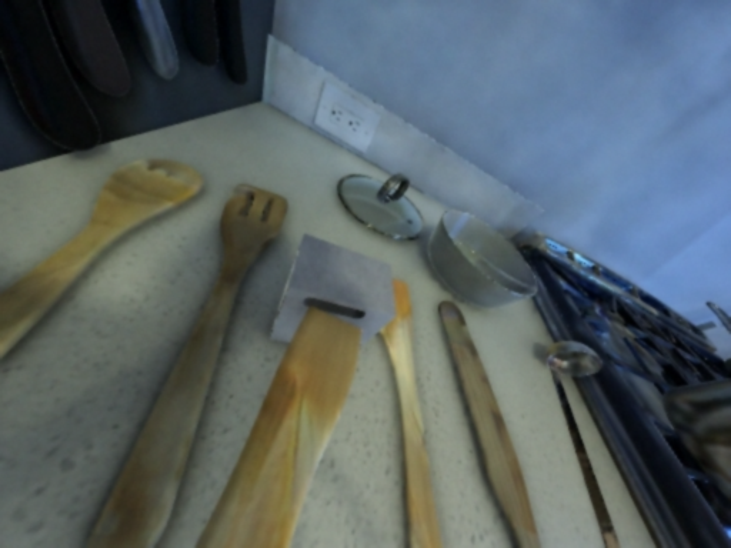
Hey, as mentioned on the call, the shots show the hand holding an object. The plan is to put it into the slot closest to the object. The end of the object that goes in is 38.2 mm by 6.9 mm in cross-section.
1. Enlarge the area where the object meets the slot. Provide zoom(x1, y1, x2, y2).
zoom(170, 238, 480, 548)
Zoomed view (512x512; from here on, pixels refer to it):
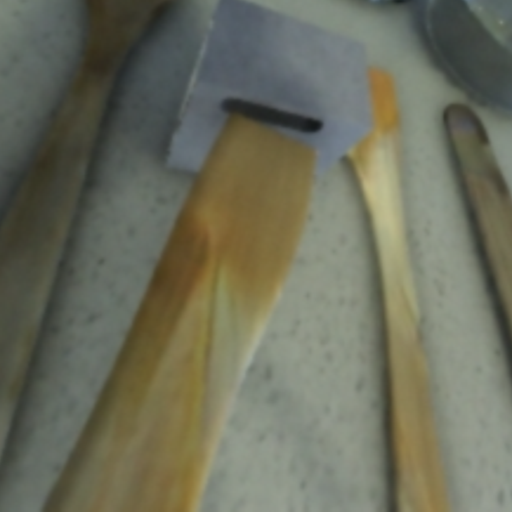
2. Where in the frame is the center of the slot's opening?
[273, 116]
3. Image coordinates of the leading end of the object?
[274, 133]
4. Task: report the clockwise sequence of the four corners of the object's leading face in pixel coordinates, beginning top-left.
[232, 108], [319, 148], [313, 158], [227, 118]
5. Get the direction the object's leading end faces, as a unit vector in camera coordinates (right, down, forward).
[0.05, -0.40, 0.91]
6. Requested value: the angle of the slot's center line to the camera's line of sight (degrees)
57.7
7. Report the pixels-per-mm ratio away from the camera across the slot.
1.4
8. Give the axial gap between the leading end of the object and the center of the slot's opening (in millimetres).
6.0
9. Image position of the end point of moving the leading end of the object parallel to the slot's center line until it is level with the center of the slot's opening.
[275, 120]
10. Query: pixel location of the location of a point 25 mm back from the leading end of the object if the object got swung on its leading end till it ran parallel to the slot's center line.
[267, 197]
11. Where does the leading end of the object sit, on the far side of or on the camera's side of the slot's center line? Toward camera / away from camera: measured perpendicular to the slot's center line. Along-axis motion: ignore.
Far side
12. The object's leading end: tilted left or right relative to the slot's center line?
Right
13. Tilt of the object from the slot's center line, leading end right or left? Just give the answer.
Right
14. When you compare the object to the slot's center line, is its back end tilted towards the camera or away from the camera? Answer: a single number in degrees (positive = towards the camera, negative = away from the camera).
24.0
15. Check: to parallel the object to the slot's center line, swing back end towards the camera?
No
